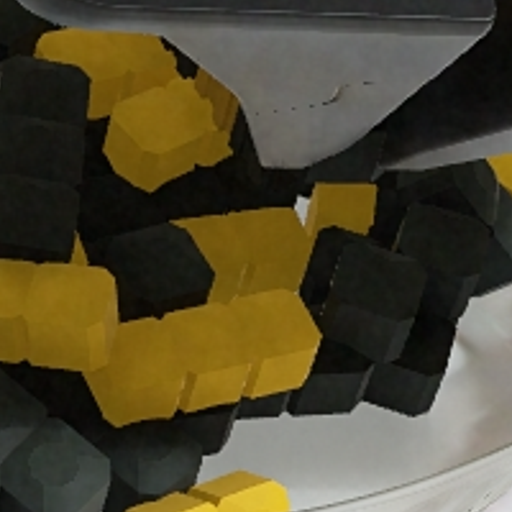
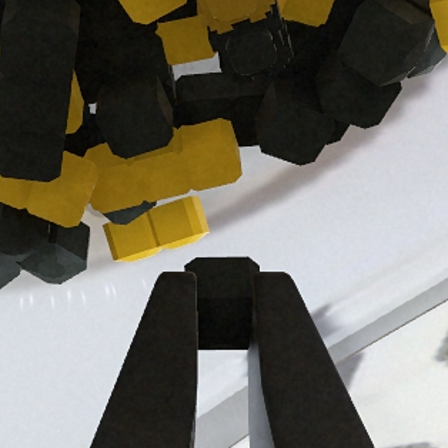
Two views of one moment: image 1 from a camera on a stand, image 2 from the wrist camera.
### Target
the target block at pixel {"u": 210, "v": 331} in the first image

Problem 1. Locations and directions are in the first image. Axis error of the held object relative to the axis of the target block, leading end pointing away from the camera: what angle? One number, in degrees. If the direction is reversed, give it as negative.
0.9
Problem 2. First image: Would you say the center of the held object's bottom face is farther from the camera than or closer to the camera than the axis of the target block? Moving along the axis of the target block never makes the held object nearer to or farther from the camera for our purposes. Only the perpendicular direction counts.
Farther
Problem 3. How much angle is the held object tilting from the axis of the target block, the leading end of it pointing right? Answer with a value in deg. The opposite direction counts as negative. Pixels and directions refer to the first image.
1.3
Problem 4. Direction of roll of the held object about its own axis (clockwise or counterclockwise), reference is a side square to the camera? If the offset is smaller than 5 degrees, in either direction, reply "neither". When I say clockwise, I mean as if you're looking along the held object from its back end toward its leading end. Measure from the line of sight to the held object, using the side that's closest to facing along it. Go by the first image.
Counterclockwise
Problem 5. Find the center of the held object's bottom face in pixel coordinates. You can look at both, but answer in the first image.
(329, 147)
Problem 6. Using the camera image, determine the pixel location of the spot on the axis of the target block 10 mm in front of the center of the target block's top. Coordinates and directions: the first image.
(232, 258)
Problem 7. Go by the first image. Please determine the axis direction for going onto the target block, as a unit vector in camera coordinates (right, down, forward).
[-0.24, 0.61, 0.76]
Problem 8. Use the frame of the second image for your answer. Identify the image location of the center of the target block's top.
(161, 182)
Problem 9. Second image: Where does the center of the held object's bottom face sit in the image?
(221, 283)
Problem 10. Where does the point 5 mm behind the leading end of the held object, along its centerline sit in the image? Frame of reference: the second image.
(222, 315)
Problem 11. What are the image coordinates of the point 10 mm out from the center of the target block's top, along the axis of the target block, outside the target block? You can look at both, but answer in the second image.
(163, 231)
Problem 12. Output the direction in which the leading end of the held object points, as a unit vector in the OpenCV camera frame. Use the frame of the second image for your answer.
[0.00, -0.67, 0.74]
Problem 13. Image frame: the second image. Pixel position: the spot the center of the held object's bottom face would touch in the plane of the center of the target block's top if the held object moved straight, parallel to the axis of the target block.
(210, 166)
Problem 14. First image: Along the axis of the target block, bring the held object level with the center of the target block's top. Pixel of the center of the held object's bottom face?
(275, 311)
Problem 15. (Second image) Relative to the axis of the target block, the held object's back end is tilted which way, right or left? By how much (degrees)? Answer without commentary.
1.6 degrees left
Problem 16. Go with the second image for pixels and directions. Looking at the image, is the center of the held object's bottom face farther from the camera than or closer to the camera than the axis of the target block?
Closer
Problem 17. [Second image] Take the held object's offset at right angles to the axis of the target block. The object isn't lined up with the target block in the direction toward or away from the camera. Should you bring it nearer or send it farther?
Farther
